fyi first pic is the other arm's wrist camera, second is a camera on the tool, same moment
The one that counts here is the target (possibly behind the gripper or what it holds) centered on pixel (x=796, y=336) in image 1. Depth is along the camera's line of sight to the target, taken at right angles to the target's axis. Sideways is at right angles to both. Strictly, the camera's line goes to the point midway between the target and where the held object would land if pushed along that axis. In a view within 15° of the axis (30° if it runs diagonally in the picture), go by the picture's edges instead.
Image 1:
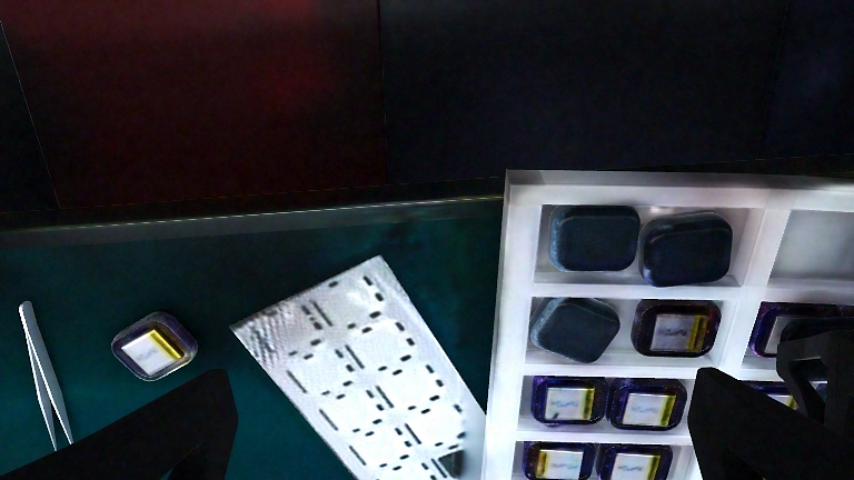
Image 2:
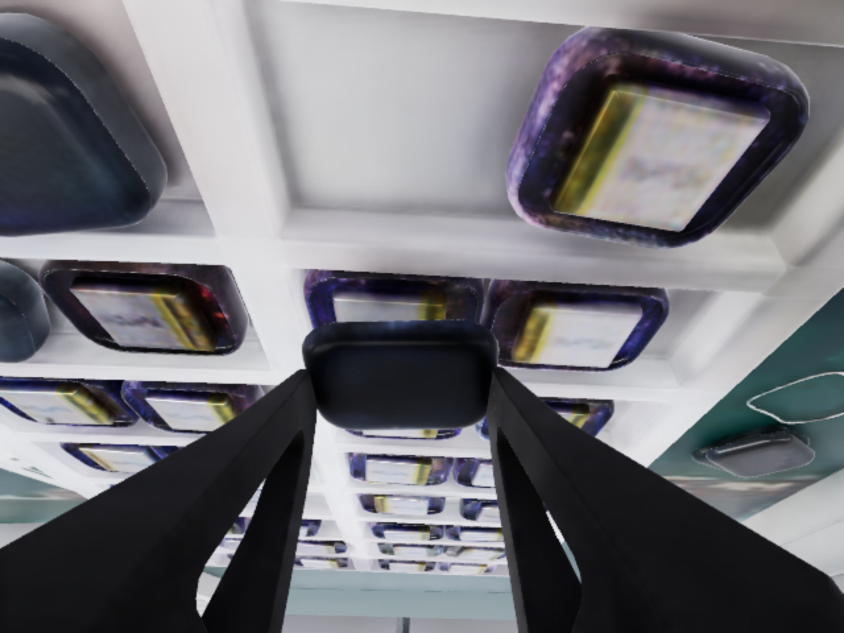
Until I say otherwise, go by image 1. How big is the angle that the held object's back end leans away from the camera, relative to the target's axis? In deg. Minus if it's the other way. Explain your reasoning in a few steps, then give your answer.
Leading end at (820, 349)
10 mm back along its center line: (832, 358)
If it were straight, that would be at (831, 361)
The difference has a component of 1.6 px nearer to the camera
At about 1.43 px/mm, that's 1.6 / 1.43 = 1.1 mm
Its back end leans asin(1.1 / 10) = 6° that way, so its leading end points further from the camera
=> -6
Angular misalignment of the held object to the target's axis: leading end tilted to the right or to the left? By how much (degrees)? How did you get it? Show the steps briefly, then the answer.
Leading end at (820, 349)
10 mm back along its center line: (832, 358)
If it were straight, that would be at (831, 361)
The difference has a component of 3.0 px to the right
At about 2.03 px/mm, that's 3.0 / 2.03 = 1.5 mm
Its back end leans asin(1.5 / 10) = 9° that way, so its leading end points to the left
=> Left, 9°
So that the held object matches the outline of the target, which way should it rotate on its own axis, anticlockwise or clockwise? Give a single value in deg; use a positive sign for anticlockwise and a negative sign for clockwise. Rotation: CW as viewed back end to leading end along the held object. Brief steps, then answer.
Across its leading end, its midline runs from (815, 380) to (825, 317)
Matched to the target, that would run from (813, 380) to (827, 317)
So it's rolled about 4° anticlockwise
=> -4
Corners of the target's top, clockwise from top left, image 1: (777, 316), (829, 318), (814, 356), (764, 354)
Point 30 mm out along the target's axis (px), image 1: (826, 370)
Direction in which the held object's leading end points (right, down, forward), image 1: [0.00, -0.28, 0.96]
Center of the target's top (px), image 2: (390, 332)
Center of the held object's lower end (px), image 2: (402, 377)
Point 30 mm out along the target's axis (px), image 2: (381, 436)
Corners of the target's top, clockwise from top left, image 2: (331, 299), (447, 304), (440, 361), (341, 357)
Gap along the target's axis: 15.7 mm
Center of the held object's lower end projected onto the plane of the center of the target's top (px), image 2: (405, 327)
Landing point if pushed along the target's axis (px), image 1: (804, 332)
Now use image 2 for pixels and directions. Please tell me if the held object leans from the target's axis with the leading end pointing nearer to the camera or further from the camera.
Further
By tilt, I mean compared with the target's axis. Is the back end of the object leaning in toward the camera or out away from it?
toward
